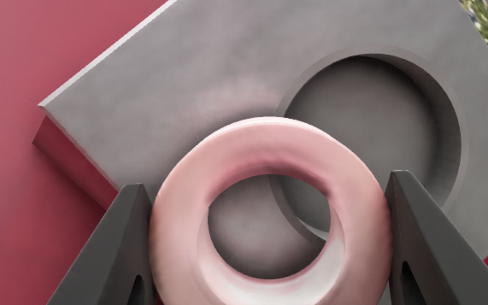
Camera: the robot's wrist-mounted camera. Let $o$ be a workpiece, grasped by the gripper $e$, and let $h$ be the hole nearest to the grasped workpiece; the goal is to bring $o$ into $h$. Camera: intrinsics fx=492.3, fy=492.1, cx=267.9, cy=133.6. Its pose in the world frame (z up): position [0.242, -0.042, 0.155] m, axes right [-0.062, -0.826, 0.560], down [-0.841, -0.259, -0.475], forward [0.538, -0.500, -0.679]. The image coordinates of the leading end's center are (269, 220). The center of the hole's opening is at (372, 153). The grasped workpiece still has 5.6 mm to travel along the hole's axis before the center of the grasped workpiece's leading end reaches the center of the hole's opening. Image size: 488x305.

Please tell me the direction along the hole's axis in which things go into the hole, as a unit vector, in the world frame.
[0.62, -0.29, -0.72]

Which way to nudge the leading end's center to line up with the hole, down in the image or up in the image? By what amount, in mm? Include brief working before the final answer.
Leading end at (269, 220), hole at (372, 153)
Gap along the axis ≈ 5.6 mm
Pushed straight in, it lands at (264, 213)
Its miss has a component of 55.2 px down in the image
Scale that way ≈ 4.29 px/mm
Offset = 55.2 / 4.29 = 12.9 mm
=> 12.9 mm up

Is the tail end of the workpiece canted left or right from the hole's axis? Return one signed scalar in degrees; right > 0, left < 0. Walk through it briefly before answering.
Leading end at (269, 220)
10 mm back along its center line: (270, 233)
If it were straight, that would be at (279, 234)
The difference has a component of 9.4 px left
At about 5.03 px/mm, that's 9.4 / 5.03 = 1.9 mm
Its tail end leans asin(1.9 / 10) = 11° that way, so its leading end points right
=> -11

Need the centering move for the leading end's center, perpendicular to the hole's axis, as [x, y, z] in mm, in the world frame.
[11.7, -19.2, 17.9]

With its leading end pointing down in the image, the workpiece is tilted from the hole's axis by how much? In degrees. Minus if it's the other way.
1

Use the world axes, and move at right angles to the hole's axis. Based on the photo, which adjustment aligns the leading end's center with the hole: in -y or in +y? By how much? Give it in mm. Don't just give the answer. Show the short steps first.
Move right ≈ 25.6 mm, along [0.07, -0.90, 0.42]
Move down in the image ≈ -12.9 mm, along [-0.78, -0.31, -0.55]
y: 25.6 × -0.9 + -12.9 × -0.31 = -19.0 mm
=> 19.0 mm -y

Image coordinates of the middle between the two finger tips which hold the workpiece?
(268, 194)

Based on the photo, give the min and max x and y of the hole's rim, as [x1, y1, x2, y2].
[275, 53, 460, 249]

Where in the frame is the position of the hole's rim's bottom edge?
(369, 249)

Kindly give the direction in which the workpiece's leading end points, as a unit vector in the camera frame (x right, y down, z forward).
[-0.01, -0.09, 1.00]

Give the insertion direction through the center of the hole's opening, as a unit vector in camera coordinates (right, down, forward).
[-0.20, -0.11, 0.97]

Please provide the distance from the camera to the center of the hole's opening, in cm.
11.7 cm

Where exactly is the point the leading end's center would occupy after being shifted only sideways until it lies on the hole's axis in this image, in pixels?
(382, 156)

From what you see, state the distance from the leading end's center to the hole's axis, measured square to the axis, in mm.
28.7
